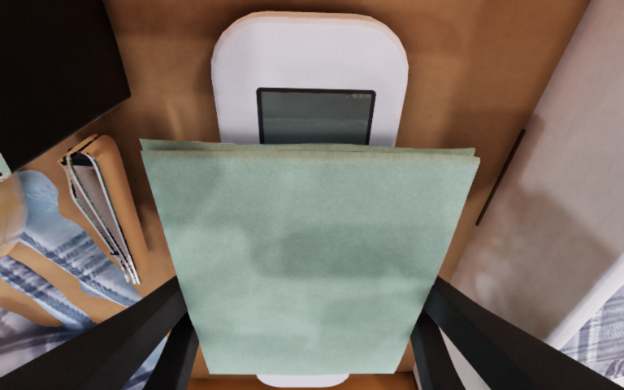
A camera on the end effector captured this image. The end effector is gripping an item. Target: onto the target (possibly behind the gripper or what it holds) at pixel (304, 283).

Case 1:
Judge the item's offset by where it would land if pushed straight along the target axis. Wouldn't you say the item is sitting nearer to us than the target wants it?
Yes
